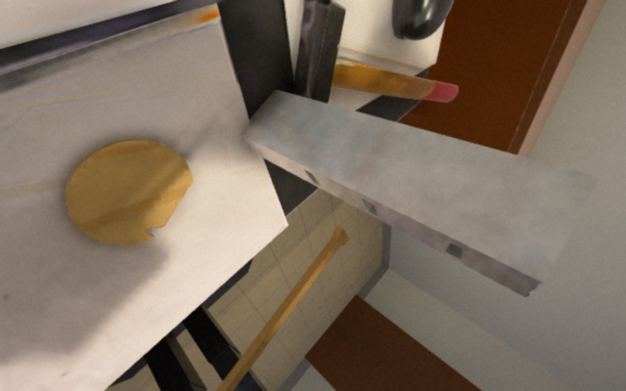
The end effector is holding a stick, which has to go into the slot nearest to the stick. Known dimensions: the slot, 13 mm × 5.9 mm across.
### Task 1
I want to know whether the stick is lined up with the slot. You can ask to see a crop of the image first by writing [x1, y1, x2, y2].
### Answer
[240, 180, 380, 320]
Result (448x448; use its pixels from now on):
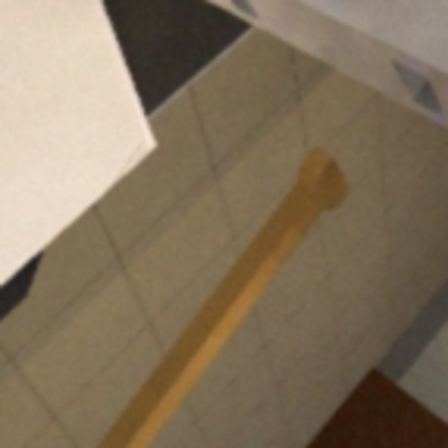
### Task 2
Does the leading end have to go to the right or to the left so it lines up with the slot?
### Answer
right
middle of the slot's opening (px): [419, 89]
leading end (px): [333, 167]
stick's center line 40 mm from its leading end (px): [139, 429]
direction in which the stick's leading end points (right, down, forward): [0.61, -0.75, 0.24]
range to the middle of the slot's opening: 12.1 cm
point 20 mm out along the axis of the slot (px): [333, 211]
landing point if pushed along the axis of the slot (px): [400, 74]
